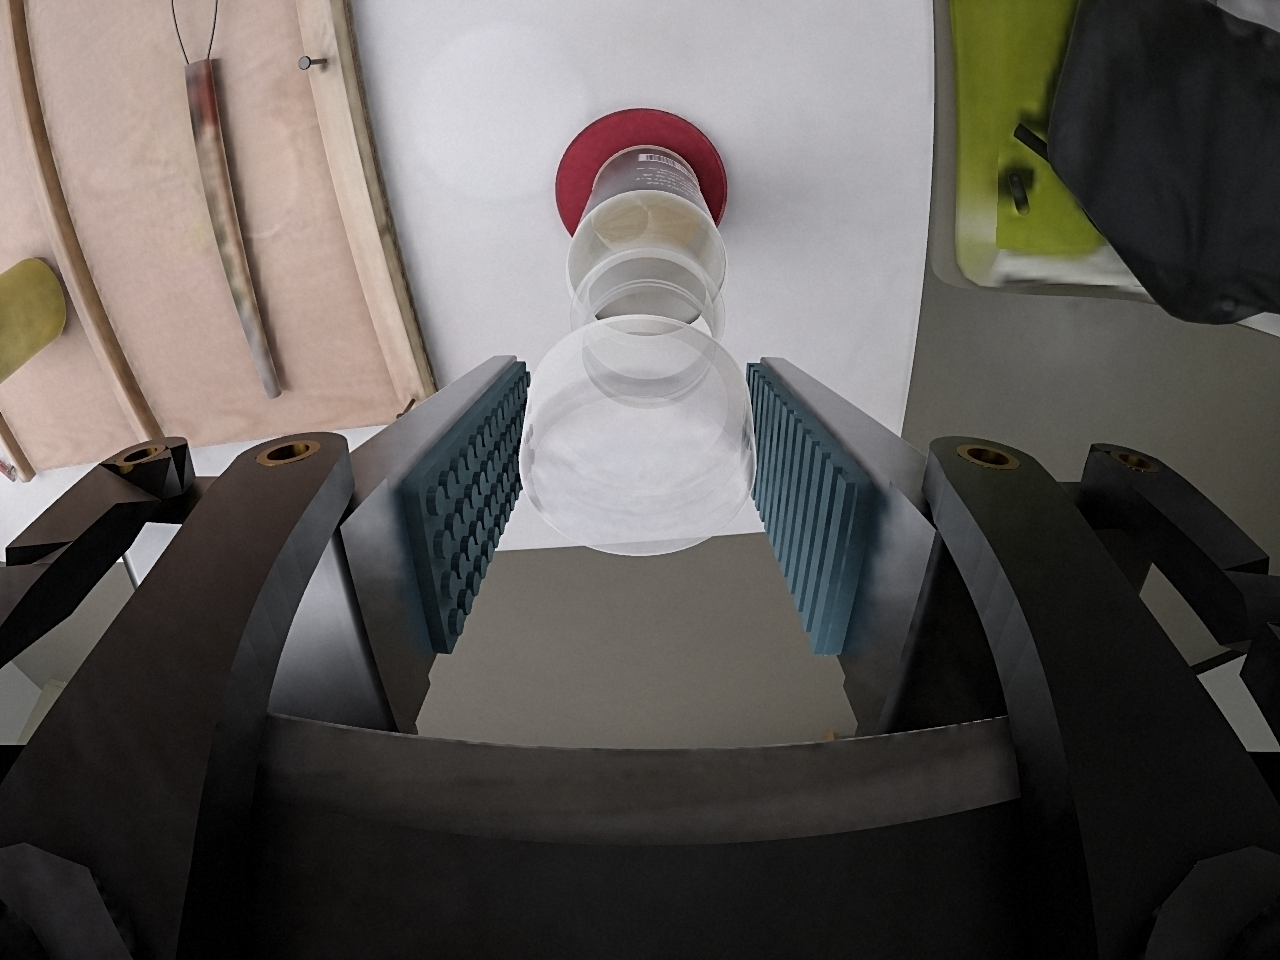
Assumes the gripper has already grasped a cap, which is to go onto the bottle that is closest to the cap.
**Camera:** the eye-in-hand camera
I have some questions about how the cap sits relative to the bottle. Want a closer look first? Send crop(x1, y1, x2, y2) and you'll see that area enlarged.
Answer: crop(490, 160, 910, 580)
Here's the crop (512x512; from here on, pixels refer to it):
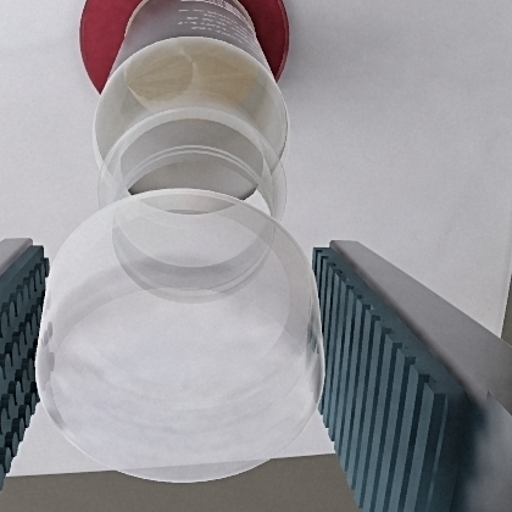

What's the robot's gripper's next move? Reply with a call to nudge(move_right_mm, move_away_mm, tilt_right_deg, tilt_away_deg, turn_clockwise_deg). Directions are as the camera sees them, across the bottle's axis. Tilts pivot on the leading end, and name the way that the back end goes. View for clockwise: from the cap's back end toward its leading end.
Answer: nudge(1.9, 4.6, 0, -3, 0)
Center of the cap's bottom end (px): [181, 305]
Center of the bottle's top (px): [192, 229]
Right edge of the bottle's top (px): [276, 230]
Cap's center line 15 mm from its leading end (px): [180, 368]
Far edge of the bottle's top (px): [192, 299]
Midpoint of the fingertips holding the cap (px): [180, 311]
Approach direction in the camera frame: [0.01, -0.64, 0.77]
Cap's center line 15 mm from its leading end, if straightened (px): [180, 363]
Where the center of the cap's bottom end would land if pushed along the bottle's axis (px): [183, 208]
